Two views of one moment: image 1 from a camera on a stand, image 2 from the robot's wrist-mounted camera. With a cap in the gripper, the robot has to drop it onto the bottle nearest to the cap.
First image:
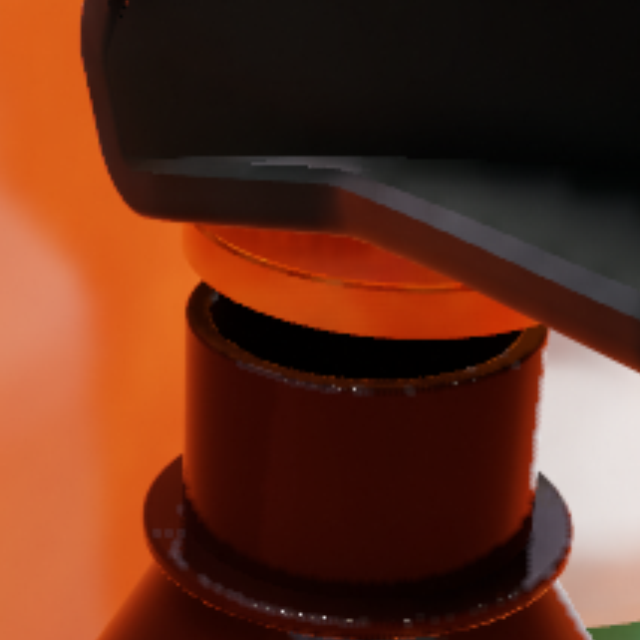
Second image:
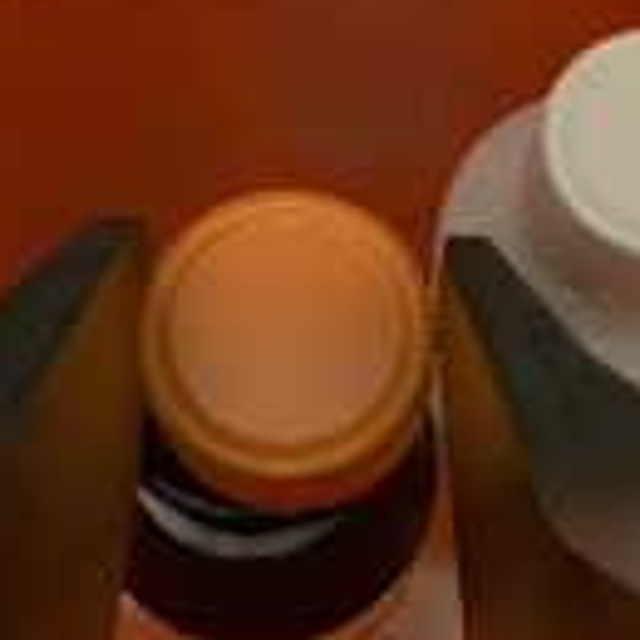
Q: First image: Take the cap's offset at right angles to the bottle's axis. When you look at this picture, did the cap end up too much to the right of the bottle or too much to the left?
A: right

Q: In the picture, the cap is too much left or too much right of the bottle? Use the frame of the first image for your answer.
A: Too much right

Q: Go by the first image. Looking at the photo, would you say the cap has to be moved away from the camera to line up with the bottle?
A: No

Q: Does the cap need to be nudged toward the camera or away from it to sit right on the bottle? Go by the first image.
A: Toward it

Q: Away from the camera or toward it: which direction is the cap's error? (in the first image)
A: Away from the camera.
